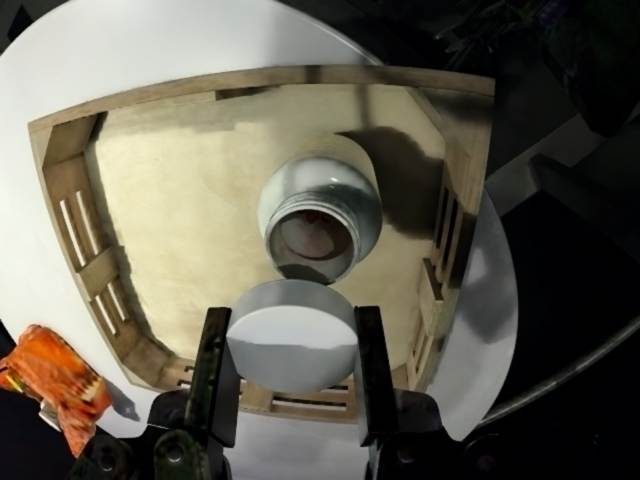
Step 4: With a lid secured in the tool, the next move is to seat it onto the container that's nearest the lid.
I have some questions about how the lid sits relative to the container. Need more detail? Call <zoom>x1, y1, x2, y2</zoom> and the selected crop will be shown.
<zoom>190, 150, 440, 400</zoom>
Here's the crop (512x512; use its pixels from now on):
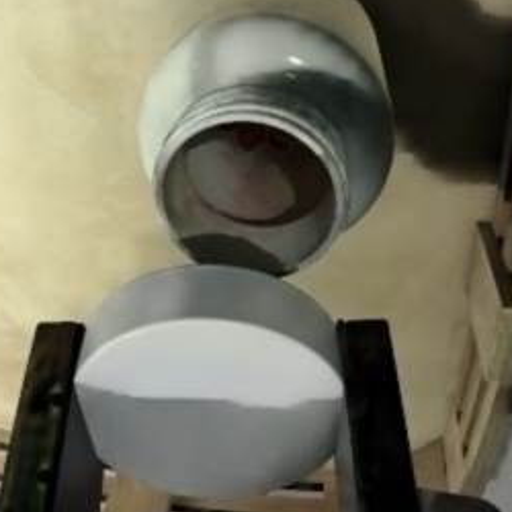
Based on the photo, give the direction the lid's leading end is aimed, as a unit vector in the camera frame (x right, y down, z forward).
[-0.03, -0.49, 0.87]
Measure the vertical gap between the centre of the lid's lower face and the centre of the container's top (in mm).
30.1 mm
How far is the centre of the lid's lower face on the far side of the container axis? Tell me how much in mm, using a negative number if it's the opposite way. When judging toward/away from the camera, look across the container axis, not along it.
11.8
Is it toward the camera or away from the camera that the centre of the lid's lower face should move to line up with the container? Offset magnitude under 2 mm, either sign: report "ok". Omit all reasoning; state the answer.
toward
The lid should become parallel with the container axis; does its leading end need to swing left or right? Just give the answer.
right
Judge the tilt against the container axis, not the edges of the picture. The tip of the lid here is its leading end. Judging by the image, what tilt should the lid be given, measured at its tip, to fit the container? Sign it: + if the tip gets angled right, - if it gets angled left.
8°
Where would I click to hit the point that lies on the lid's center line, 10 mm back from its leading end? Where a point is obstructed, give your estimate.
[210, 418]
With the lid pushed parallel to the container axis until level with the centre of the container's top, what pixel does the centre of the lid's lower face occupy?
[240, 256]
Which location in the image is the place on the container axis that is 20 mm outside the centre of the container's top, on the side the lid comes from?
[228, 267]
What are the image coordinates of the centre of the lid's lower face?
[212, 368]
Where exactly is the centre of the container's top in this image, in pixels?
[246, 202]
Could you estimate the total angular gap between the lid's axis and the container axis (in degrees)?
8°
